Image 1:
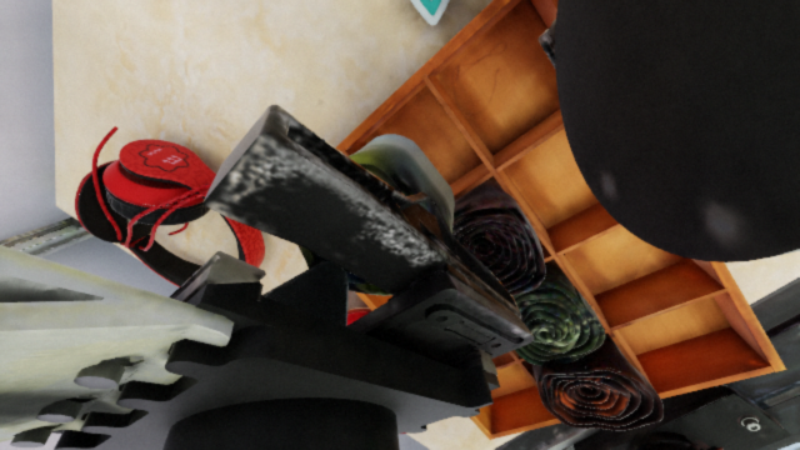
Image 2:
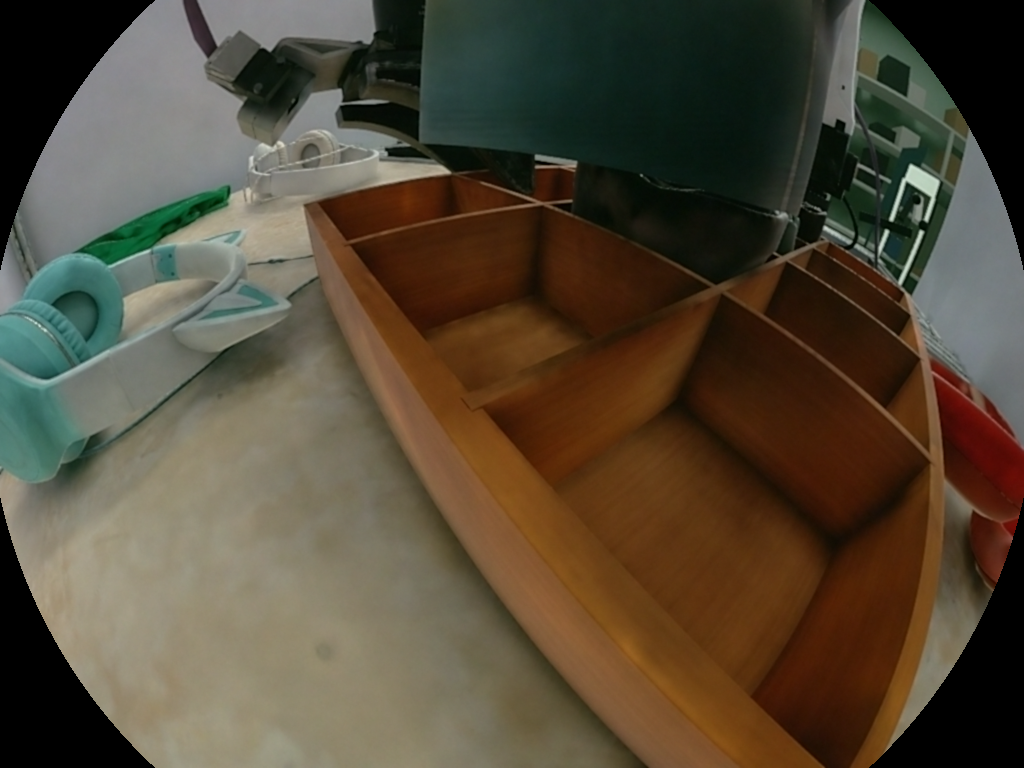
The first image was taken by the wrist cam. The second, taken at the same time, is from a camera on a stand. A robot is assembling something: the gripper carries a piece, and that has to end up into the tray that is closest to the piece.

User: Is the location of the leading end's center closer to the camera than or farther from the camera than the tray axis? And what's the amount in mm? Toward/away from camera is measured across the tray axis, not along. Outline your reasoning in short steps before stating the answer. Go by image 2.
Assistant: Image 2: leading end at (619, 160), tray at (523, 254)
Image 1: leading end at (390, 198), tray at (414, 160)
Let g be the gap along the axis, d the offset away from image 2's camera, and s the offset to the right in image 2
s ≈ 21.3 mm
In image 2 it looks 24.6 mm out along the axis: 0.92 g + 0.39 d - 0.04 s = 24.6
In image 1 it looks 4.1 mm across the axis (right is positive): 0.83 d + 0.56 s = 4.1
Solving: g = 31.7 mm, d = -9.4 mm
=> closer, 9.4 mm
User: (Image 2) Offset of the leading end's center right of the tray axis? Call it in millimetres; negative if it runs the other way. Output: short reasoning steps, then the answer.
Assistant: Leading end at (619, 160), tray at (523, 254)
Gap along the axis ≈ 31.6 mm
Pushed straight in, it lands at (598, 279)
Its miss has a component of 77.8 px right
Scale that way ≈ 3.66 px/mm
Offset = 77.8 / 3.66 = 21.3 mm
=> +21.3
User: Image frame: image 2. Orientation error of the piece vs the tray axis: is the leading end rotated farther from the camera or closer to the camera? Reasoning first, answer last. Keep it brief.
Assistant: Leading end at (619, 160)
30 mm back along its center line: (637, 41)
If it were straight, that would be at (634, 39)
The difference has a component of 1.9 px farther from the camera
At about 1.03 px/mm, that's 1.9 / 1.03 = 1.8 mm
Its back end leans asin(1.8 / 30) = 3° that way, so its leading end points closer to the camera
=> closer
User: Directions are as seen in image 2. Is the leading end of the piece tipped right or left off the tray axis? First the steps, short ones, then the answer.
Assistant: Leading end at (619, 160)
30 mm back along its center line: (637, 41)
If it were straight, that would be at (634, 39)
The difference has a component of 4.5 px right
At about 4.67 px/mm, that's 4.5 / 4.67 = 1.0 mm
Its back end leans asin(1.0 / 30) = 2° that way, so its leading end points left
=> left
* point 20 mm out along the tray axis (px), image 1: (409, 167)
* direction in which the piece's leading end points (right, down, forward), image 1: [0.18, -0.45, 0.88]
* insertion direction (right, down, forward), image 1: [0.24, -0.41, 0.88]
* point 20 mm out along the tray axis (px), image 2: (528, 187)
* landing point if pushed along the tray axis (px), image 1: (400, 185)
